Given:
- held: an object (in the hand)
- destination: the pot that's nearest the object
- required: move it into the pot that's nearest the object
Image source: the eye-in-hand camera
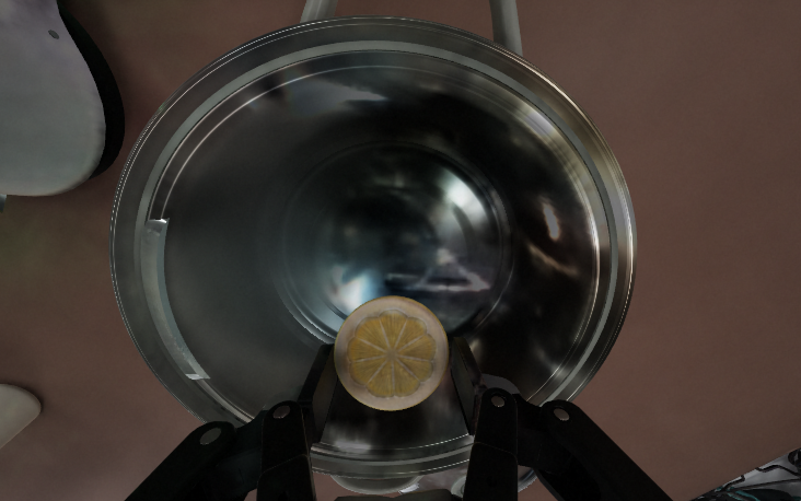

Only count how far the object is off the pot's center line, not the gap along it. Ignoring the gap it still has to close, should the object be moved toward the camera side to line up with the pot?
Yes
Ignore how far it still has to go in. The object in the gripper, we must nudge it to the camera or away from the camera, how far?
To the camera, 12.5 mm.
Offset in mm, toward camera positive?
-12.5 mm
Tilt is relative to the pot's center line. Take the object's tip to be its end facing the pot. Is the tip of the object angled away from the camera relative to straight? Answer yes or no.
yes
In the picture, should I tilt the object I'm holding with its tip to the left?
Yes
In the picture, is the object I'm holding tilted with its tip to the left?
No
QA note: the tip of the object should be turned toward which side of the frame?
Left
